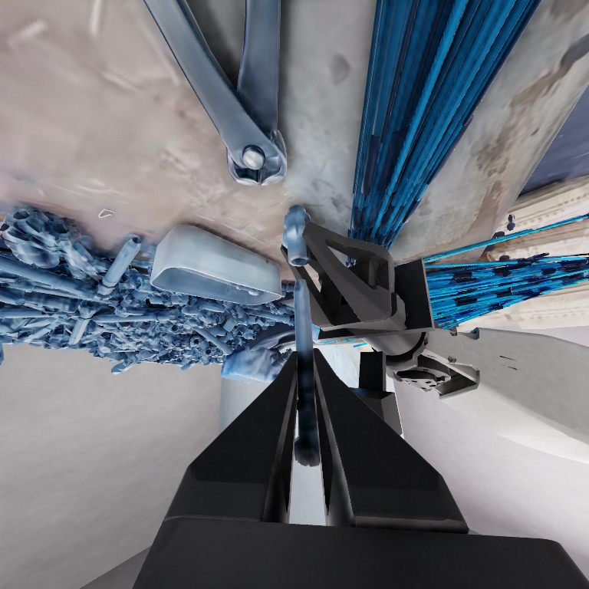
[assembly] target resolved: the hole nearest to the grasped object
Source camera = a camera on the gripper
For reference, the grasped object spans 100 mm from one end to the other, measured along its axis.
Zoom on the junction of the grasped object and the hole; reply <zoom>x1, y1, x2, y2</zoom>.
<zoom>230, 240, 340, 350</zoom>
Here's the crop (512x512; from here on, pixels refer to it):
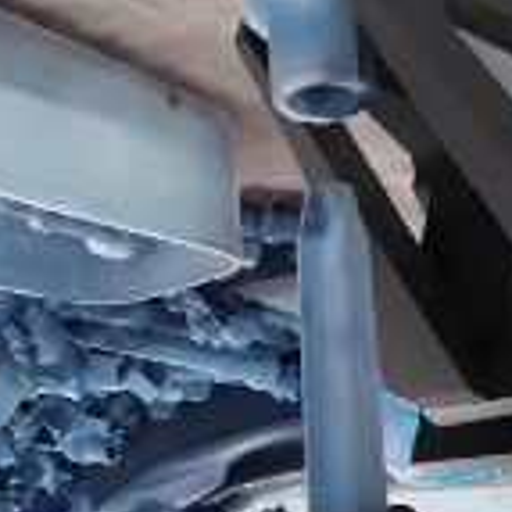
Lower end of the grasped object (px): (328, 189)
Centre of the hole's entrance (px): (323, 101)
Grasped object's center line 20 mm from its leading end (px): (337, 324)
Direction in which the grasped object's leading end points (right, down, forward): [-0.05, -0.96, 0.29]
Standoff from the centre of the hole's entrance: 13.2 mm
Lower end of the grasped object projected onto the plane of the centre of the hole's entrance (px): (323, 108)
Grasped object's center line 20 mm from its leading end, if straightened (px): (337, 323)
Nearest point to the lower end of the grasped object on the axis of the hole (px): (328, 183)
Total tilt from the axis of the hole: 1°
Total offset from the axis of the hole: 2.4 mm
